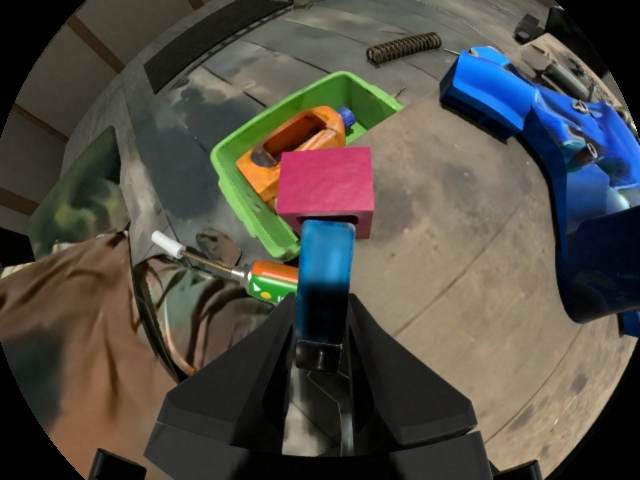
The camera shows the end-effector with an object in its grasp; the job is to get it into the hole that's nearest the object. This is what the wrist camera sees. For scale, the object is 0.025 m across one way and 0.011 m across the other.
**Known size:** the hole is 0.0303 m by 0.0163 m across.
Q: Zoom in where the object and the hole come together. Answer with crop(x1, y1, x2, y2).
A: crop(180, 140, 490, 450)
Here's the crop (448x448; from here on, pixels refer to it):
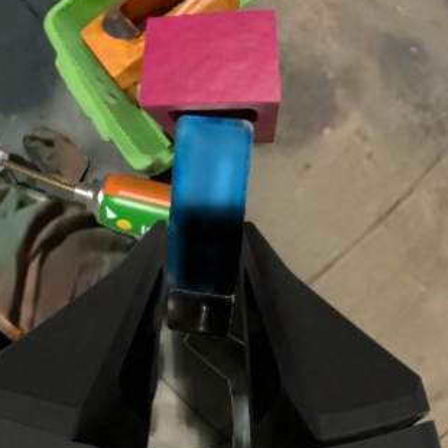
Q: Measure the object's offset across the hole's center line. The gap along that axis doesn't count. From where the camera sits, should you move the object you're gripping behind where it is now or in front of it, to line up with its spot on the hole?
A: Behind
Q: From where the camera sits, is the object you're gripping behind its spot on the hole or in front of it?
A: In front
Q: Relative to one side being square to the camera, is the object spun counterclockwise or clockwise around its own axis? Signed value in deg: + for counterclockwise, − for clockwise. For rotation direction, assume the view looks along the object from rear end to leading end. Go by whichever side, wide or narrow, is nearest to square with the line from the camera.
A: 7.2
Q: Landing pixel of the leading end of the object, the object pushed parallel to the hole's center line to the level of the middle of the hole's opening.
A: (216, 113)
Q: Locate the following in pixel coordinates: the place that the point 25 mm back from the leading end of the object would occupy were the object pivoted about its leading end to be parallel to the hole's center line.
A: (214, 194)
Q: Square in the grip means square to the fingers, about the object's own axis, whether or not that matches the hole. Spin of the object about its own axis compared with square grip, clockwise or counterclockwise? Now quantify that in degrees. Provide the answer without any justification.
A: Counterclockwise, 8.3°
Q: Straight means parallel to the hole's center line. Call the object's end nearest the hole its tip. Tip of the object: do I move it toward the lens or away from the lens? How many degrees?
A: Away from the lens, 12.8°
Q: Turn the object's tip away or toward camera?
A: away
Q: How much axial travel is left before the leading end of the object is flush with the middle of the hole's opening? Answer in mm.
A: 1.6 mm
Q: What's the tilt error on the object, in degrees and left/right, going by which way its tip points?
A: 3.9° right
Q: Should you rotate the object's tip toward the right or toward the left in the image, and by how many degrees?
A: Toward the left, 3.9°
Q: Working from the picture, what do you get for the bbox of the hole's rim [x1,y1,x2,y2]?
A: [164, 108, 258, 124]
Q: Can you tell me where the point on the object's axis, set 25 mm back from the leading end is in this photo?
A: (209, 193)
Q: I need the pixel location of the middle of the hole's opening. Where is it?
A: (213, 116)
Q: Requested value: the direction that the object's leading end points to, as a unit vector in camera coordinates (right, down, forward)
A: [0.09, -1.00, -0.01]
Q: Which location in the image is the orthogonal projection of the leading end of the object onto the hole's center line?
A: (213, 121)
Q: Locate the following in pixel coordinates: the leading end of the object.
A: (216, 118)
